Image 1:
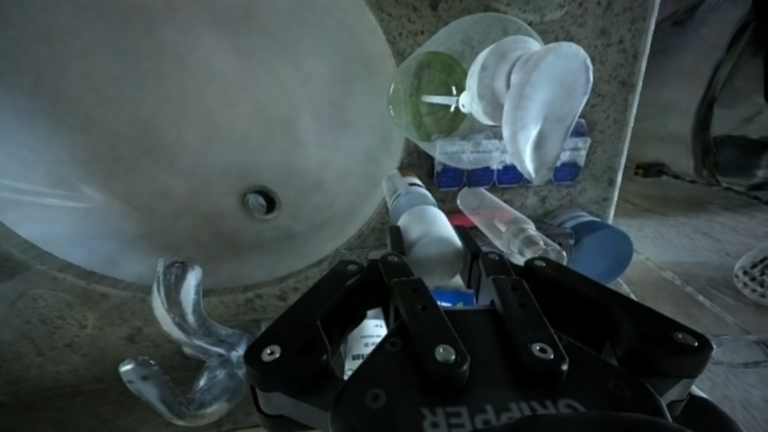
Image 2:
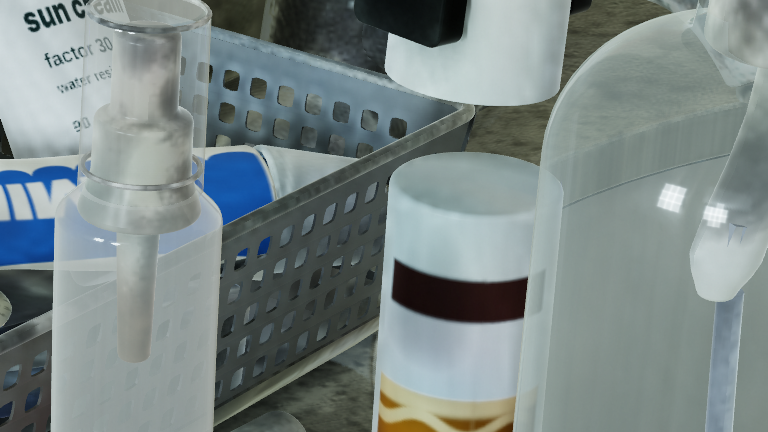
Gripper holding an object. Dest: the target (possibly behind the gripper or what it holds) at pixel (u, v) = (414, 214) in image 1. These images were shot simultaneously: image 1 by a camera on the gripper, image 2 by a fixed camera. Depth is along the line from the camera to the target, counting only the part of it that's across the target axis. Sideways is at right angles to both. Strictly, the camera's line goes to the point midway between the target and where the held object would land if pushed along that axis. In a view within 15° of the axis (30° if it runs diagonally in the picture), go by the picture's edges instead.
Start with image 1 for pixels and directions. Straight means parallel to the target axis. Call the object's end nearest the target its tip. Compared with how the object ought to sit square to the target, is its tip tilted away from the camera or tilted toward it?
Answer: Away from the camera
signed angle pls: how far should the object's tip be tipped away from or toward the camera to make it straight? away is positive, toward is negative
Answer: -2°
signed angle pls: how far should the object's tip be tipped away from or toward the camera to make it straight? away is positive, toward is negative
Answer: -2°
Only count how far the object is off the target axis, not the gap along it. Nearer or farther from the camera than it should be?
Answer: farther
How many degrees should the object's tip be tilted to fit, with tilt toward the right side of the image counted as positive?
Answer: -3°
